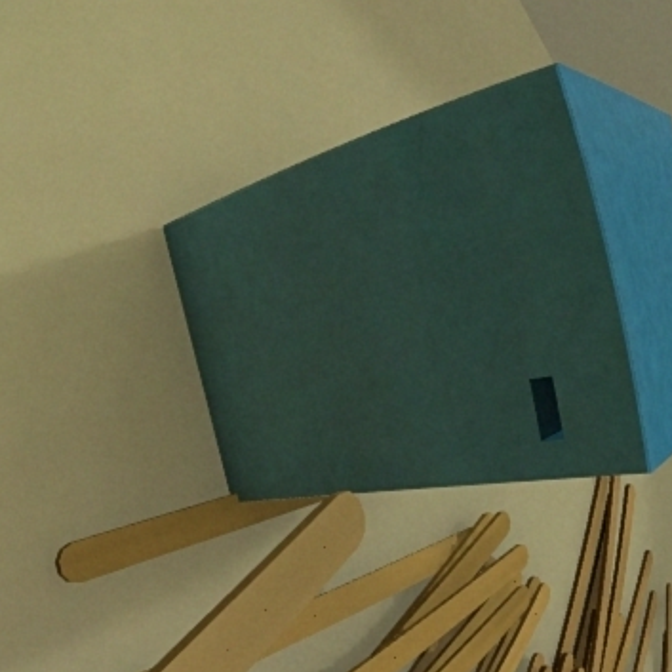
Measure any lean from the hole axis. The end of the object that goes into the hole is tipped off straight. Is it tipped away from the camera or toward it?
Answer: away
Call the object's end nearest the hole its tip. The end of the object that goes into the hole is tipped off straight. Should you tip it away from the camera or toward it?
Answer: toward
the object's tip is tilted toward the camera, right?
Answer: no
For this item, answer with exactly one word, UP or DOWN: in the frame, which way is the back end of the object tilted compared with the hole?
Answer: DOWN
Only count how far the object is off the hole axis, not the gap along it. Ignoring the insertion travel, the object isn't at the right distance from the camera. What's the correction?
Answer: Bring it closer to the camera.
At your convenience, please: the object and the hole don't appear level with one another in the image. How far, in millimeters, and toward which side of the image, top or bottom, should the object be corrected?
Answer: Toward the top, 0.8 mm
